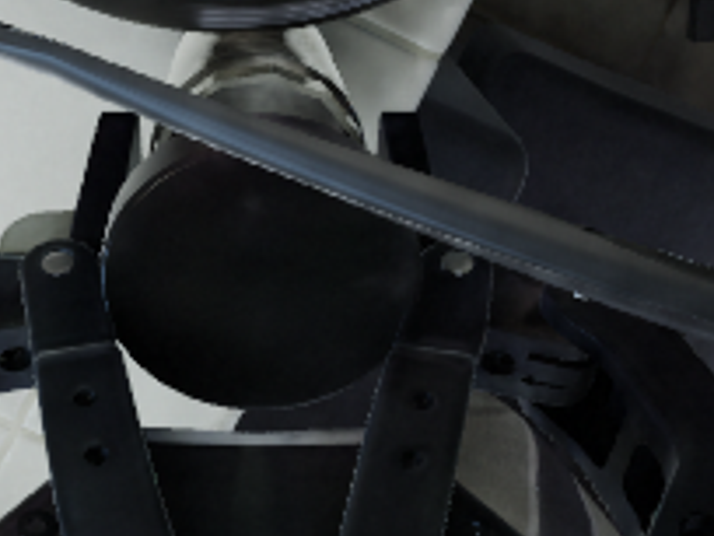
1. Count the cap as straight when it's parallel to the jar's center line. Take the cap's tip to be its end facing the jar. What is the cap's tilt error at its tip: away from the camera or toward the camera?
The tip is off by 8° toward the camera.

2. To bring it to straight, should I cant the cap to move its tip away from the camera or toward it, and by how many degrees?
Tip away from the camera, 8°

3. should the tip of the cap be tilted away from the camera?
yes
